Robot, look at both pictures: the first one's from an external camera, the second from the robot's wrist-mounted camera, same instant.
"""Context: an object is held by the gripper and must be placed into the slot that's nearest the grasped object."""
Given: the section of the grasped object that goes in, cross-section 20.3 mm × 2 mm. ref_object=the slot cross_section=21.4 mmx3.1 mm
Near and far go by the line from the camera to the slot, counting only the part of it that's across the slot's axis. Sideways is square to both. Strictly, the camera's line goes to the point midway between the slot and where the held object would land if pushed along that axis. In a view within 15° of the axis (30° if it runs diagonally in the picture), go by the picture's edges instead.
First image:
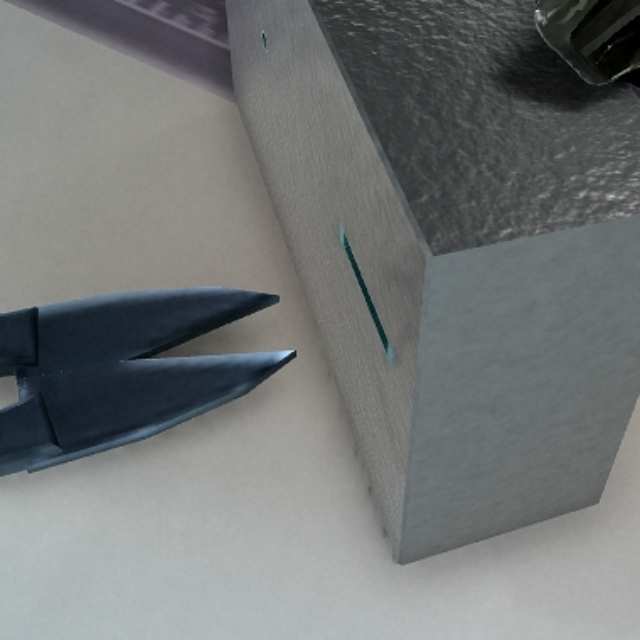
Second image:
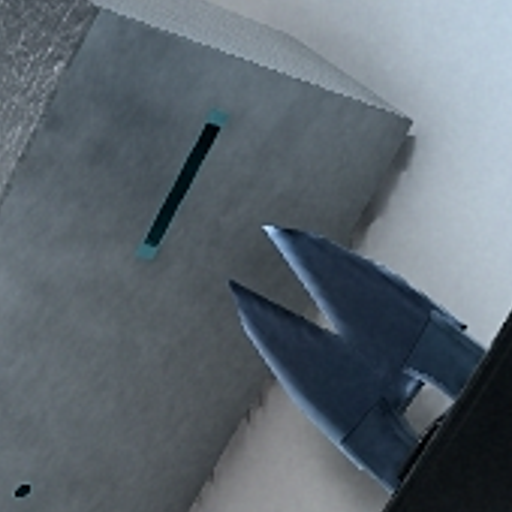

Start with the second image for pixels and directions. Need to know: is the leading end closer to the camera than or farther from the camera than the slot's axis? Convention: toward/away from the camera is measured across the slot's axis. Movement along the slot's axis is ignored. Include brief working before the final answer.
The second image: leading end at [247, 252], slot at [181, 186]
The first image: leading end at [287, 325], slot at [365, 291]
Let g be the gap along the axis, d the offset away from the second image's camera, and s the offset downward in the second image
s ≈ 0.5 mm
In the second image it looks 14.1 mm out along the axis: 0.74 g + 0.68 d = 14.1
In the first image it looks 11.9 mm out along the axis: 0.98 g + 0.19 d + 0.06 s = 11.9
Solving: g = 10.3 mm, d = 9.6 mm
Answer: Farther
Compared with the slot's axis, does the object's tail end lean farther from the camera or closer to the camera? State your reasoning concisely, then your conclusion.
If it were straight, the object would be seen about 52° from end-on
It's seen about 54° from end-on
Its tail end leans 54 - 52 = 2° farther from the camera, so its leading end points closer to the camera
Answer: Farther
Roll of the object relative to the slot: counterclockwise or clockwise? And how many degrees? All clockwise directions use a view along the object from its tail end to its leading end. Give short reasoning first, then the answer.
Across its leading end, its midline runs from [227, 282] to [267, 222]
Matched to the slot, that would run from [230, 283] to [265, 221]
So it's rolled about 7° clockwise
Answer: 7 deg clockwise
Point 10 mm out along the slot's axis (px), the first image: [294, 306]
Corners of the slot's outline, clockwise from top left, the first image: [343, 231], [388, 341], [387, 356], [343, 246]
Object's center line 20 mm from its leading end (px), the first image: [145, 359]
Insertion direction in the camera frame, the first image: [0.91, -0.20, 0.36]
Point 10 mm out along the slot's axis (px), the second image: [218, 221]
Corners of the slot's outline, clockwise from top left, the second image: [206, 122], [221, 126], [157, 246], [142, 244]
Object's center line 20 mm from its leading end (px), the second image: [333, 328]
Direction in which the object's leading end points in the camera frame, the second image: [-0.67, -0.45, 0.59]
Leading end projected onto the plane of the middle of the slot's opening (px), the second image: [209, 217]
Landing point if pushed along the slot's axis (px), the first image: [356, 310]
